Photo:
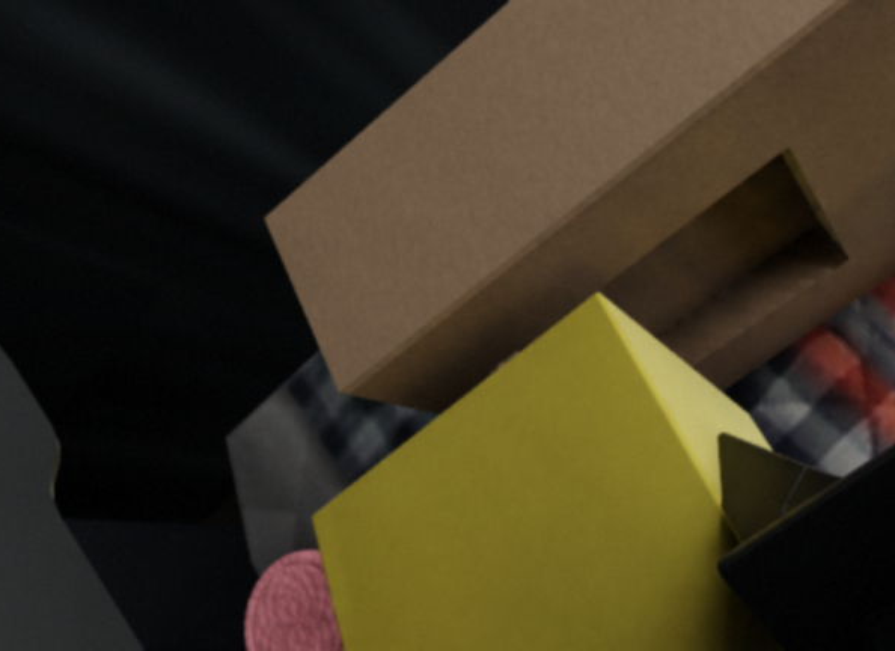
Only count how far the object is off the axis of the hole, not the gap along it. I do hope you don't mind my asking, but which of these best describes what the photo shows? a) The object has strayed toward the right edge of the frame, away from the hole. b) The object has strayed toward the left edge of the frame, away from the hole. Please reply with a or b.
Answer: b
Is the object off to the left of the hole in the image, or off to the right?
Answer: It's off to the left.
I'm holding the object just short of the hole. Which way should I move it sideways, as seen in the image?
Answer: Right.
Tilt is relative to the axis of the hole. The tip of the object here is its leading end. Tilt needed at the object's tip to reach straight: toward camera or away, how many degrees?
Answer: Toward, 12°
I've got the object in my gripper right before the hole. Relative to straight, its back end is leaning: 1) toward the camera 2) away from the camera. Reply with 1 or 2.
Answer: 1
